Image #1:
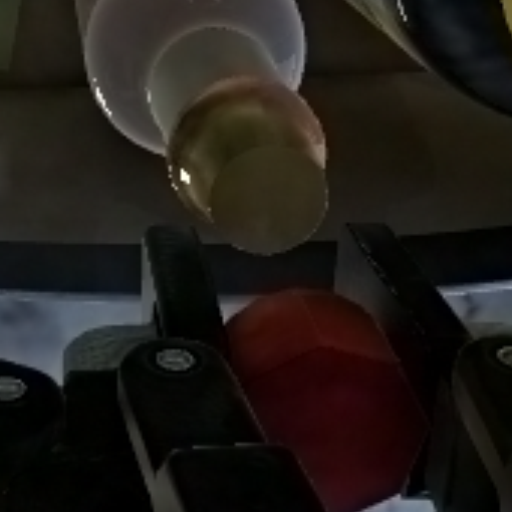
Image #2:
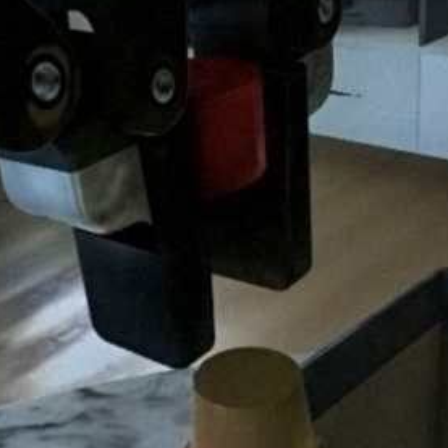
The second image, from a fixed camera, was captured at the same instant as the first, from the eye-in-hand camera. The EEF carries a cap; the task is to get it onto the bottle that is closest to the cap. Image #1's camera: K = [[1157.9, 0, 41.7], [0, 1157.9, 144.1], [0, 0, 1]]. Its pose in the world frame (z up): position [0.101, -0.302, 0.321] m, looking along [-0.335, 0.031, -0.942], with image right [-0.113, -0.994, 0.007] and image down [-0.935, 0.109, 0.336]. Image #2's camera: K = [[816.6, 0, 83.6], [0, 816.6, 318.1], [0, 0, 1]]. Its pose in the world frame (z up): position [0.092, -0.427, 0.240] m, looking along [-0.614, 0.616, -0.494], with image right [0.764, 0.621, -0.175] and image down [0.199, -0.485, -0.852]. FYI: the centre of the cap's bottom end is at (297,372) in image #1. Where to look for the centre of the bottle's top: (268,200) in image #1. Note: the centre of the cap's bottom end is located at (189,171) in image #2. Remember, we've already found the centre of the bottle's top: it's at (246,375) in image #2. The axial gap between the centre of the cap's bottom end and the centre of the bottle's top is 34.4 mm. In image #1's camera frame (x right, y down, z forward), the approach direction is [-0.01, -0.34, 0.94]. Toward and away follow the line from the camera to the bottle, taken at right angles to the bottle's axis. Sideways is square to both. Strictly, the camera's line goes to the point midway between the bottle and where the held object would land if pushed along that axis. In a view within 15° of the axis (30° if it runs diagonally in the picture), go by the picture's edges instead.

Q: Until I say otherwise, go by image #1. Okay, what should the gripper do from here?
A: Move the cap 6 mm right and 7 mm toward the camera. Then guide it straight on.

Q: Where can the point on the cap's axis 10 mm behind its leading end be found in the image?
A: (316,415)

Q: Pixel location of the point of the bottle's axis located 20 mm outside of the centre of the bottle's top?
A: (297,256)

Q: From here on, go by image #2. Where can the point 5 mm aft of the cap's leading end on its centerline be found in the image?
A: (185,140)

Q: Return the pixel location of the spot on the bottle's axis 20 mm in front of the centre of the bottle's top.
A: (236,271)

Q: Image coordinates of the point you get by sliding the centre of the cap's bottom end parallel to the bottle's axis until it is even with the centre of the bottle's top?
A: (210,353)

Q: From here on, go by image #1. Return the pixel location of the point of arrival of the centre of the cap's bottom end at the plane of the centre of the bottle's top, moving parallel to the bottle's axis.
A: (249,256)

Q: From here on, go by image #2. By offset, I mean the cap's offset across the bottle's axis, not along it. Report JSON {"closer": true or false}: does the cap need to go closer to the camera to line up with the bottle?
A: {"closer": true}

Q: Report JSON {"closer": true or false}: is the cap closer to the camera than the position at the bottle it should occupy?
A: {"closer": false}
